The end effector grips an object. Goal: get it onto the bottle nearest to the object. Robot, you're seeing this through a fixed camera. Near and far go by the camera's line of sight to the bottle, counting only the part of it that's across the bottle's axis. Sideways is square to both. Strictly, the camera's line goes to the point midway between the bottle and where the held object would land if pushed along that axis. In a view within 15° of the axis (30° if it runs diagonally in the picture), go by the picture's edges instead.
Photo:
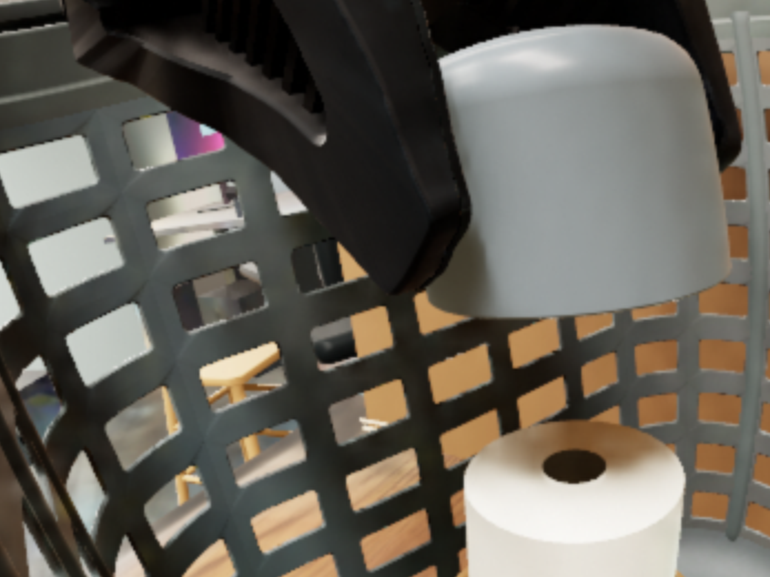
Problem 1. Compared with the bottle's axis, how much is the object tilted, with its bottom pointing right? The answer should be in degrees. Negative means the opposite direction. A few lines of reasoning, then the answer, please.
Bottom at (578, 276)
20 mm back along its center line: (545, 92)
If it were straight, that would be at (555, 90)
The difference has a component of 9.8 px left
At about 9.39 px/mm, that's 9.8 / 9.39 = 1.0 mm
Its back end leans asin(1.0 / 20) = 3° that way, so its bottom points right
Answer: 3

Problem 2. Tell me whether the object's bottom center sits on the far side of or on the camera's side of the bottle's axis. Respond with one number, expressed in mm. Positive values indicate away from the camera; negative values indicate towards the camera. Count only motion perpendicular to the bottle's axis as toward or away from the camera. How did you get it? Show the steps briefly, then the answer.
Bottom at (578, 276), bottle at (574, 465)
Gap along the axis ≈ 22.8 mm
Pushed straight on, it lands at (584, 460)
Its miss has a component of 5.0 px away from the camera
Scale that way ≈ 4.23 px/mm
Offset = 5.0 / 4.23 = 1.2 mm
Answer: 1.2

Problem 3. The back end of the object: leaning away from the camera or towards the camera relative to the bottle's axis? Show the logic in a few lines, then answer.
If it were straight, the object would be seen about 75° from end-on
It's seen about 78° from end-on
Its back end leans 78 - 75 = 3° away from the camera, so its bottom points towards the camera
Answer: Away
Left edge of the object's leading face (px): (430, 293)
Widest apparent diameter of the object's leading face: 304 px
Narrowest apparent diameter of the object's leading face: 67 px
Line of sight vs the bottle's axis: 59 degrees
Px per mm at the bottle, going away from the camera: 4.3
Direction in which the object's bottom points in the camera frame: [0.24, 0.92, 0.31]
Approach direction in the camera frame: [0.22, 0.90, 0.38]
